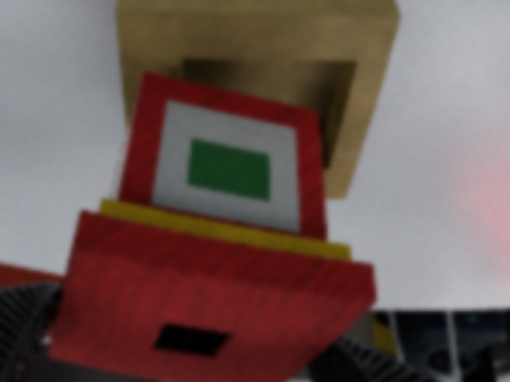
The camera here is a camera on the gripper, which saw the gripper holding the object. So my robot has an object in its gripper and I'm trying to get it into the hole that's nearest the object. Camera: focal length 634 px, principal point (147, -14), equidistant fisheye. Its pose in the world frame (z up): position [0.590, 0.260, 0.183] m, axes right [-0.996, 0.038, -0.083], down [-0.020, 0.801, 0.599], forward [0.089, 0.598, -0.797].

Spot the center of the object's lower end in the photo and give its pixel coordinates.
(208, 147)

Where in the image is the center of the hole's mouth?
(262, 119)

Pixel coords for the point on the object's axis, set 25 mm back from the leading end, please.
(203, 210)

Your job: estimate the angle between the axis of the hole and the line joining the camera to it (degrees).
48.9

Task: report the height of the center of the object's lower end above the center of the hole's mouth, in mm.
13.4

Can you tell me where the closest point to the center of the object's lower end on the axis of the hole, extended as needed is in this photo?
(264, 150)

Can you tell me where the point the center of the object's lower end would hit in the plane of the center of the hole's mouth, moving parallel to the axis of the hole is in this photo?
(209, 116)

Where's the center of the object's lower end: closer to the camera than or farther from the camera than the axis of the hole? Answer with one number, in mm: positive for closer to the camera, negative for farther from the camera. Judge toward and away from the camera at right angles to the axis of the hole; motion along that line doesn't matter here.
2.4

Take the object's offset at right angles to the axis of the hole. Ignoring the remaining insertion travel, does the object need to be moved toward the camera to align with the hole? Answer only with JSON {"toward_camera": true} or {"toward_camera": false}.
{"toward_camera": false}

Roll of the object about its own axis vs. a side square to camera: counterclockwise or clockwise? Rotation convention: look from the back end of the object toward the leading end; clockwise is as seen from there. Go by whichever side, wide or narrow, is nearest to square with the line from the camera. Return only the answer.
clockwise

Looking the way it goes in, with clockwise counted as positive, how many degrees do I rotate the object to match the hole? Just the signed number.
-13.7

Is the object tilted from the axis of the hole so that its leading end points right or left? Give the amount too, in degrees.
2.3 degrees right

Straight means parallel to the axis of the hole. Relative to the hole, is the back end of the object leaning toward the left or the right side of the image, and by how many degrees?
Toward the left side, 2.3 degrees

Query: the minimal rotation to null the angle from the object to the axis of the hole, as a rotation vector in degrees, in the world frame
[-2, -2, 0]

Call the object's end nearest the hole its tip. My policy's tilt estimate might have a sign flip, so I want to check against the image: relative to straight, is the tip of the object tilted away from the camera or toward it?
The tip is tilted away from the camera.

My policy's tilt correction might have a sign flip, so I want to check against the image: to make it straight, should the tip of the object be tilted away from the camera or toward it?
The tip should be tilted toward the camera.

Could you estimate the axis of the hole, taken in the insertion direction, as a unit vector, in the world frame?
[0.00, 0.00, -1.00]

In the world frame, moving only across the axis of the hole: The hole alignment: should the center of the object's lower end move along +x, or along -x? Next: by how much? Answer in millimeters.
18.0 mm -x
